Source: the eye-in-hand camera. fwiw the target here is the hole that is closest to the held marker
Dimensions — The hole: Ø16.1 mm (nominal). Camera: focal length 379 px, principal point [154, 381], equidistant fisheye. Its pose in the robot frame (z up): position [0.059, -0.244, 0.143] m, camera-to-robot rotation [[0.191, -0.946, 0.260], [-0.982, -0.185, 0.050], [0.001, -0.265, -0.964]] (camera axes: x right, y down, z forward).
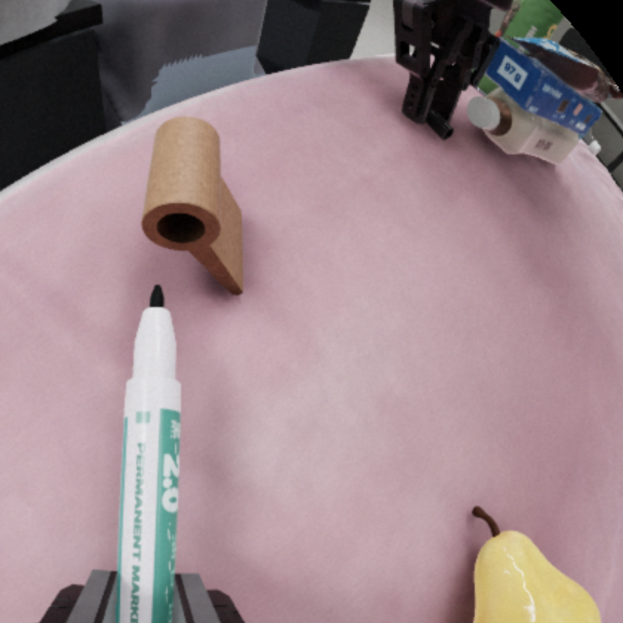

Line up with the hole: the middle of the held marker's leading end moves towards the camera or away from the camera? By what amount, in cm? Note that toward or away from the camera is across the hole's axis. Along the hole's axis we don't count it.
0.24 cm towards

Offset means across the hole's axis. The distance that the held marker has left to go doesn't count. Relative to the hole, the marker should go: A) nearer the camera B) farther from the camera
A

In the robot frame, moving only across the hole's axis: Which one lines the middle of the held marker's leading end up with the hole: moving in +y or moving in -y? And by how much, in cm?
0.57 cm -y

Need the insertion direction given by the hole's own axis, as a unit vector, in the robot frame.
[1.00, 0.10, 0.00]

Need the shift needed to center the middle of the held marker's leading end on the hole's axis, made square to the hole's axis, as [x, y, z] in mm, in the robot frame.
[0.6, -5.7, 2.3]

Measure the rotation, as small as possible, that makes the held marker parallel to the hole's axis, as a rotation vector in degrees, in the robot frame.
[0, 0, -3]

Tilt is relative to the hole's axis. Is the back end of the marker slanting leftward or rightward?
It slants rightward.

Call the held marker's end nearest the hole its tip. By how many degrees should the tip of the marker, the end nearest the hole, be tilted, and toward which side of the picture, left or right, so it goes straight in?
3° to the right

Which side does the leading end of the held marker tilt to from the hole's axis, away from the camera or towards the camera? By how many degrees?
0 degrees
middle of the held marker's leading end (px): [157, 286]
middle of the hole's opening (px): [180, 228]
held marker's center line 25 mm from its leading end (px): [154, 363]
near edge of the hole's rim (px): [182, 213]
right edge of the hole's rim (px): [205, 231]
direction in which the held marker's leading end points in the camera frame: [0.04, -0.96, 0.26]
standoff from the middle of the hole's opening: 2.18 cm
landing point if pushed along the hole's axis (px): [163, 231]
